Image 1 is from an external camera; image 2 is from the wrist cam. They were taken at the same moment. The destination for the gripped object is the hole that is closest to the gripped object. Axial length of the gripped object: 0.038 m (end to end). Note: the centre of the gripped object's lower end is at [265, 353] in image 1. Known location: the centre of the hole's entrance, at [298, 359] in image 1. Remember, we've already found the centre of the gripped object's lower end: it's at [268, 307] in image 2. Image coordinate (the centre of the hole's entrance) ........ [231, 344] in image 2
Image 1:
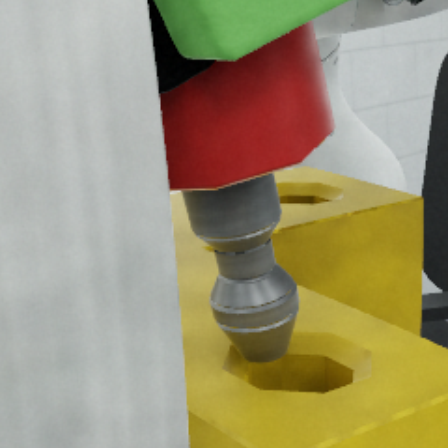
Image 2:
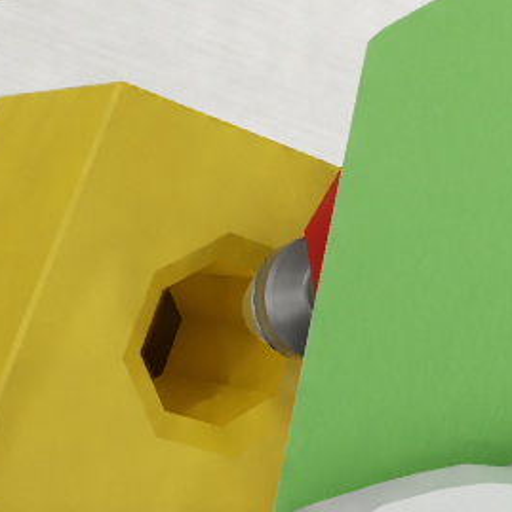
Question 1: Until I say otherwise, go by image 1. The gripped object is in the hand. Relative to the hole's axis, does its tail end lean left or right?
left
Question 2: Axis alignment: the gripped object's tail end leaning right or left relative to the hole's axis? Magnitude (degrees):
left, 9°
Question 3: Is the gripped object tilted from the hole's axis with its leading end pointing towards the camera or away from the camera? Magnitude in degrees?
away, 5°
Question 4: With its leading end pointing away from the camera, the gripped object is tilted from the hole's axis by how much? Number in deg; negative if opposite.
5
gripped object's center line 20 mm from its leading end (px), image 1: [210, 115]
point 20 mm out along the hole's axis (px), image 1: [288, 114]
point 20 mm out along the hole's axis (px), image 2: [407, 369]
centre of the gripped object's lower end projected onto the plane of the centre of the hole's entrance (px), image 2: [262, 307]
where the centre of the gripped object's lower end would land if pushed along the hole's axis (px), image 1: [266, 363]
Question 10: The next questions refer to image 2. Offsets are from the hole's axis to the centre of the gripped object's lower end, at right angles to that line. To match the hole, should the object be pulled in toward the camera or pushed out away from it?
Pulled in
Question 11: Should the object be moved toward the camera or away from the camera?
toward the camera
